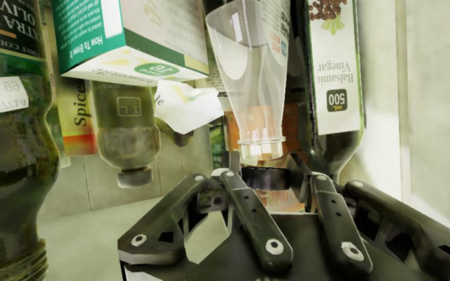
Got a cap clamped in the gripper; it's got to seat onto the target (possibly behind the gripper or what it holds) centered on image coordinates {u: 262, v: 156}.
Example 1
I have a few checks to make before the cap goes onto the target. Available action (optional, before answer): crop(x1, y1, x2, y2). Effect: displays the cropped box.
crop(190, 120, 290, 220)
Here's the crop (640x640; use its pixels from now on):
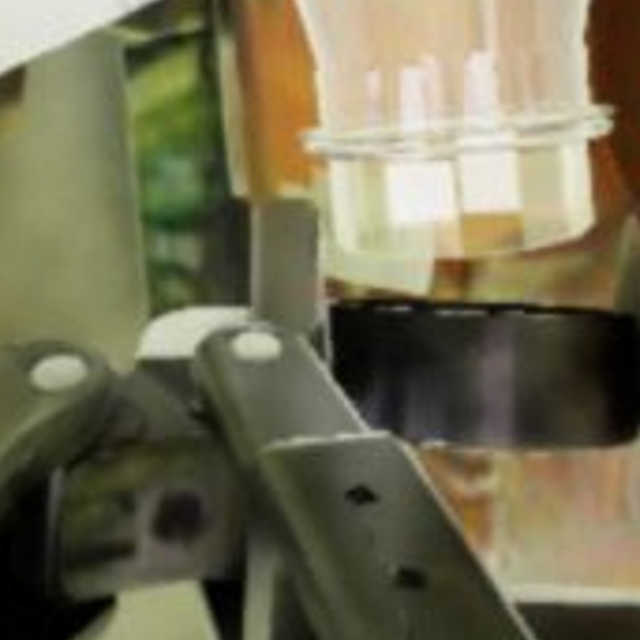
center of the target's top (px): (462, 234)
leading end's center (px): (473, 303)
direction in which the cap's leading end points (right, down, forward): [0.02, -1.00, 0.08]
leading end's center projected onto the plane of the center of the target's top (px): (469, 249)

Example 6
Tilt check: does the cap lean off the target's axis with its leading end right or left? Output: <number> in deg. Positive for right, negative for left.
5

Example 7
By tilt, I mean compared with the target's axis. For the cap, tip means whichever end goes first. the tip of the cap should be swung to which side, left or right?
left

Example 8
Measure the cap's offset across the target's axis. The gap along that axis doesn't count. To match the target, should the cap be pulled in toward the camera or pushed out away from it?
Pushed out

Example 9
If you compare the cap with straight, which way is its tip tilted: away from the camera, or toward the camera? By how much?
Away from the camera, 10 degrees

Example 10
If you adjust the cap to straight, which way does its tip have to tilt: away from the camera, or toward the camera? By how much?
Toward the camera, 10 degrees
